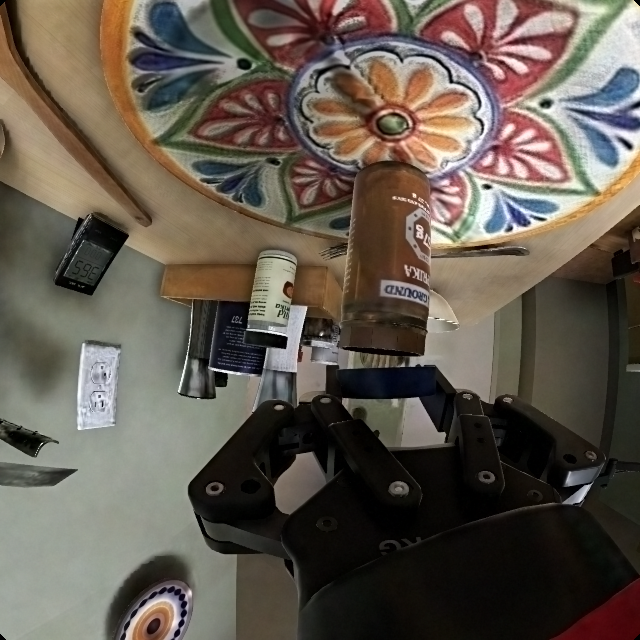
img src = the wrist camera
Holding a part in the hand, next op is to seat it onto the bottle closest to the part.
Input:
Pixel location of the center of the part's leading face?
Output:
(386, 368)
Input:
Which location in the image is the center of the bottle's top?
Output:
(381, 352)
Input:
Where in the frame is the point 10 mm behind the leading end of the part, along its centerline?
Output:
(386, 388)
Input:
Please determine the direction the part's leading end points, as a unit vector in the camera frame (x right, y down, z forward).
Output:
[0.00, -0.98, 0.18]
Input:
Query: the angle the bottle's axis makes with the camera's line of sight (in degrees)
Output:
87 degrees
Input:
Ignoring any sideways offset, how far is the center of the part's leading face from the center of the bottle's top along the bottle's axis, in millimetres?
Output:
8 mm
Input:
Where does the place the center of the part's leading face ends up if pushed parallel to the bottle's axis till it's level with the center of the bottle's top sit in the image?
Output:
(387, 352)
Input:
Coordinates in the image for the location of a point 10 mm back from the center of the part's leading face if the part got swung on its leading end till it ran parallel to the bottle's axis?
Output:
(383, 388)
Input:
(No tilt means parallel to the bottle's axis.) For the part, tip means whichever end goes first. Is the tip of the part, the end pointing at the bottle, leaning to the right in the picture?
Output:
No
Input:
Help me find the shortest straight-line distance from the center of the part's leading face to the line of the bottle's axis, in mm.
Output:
5 mm
